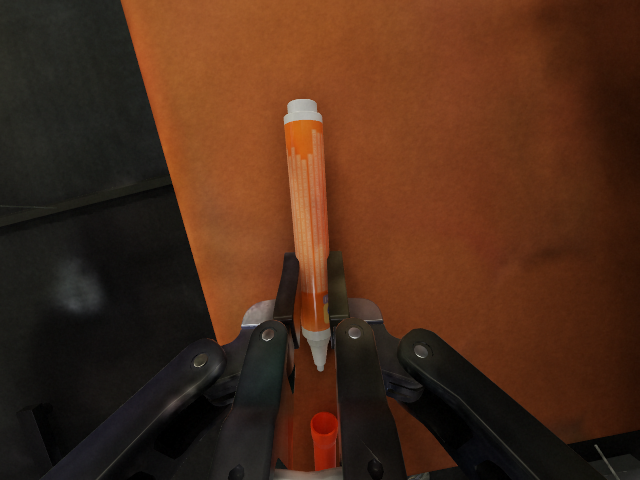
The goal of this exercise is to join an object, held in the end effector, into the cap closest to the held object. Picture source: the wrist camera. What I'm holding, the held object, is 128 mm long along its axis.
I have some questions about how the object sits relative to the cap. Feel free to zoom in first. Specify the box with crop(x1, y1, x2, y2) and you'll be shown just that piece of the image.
crop(220, 310, 390, 480)
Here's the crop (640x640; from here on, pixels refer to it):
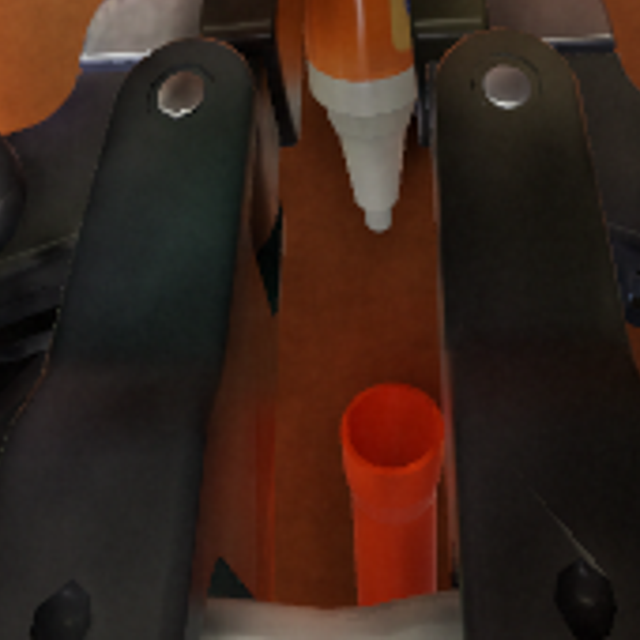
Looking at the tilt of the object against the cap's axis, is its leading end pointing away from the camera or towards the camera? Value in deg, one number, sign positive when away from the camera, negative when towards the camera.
8
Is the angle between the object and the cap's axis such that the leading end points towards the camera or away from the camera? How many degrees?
away, 8°
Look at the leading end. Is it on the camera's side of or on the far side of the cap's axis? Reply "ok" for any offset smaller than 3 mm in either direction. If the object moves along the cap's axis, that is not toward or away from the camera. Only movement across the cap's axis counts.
ok
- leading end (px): (379, 225)
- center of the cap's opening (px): (392, 425)
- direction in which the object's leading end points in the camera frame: [0.06, 0.97, 0.23]
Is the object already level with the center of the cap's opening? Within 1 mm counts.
no
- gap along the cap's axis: 29.5 mm
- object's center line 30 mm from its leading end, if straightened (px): (372, 22)
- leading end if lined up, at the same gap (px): (386, 232)
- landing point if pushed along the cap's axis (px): (385, 416)
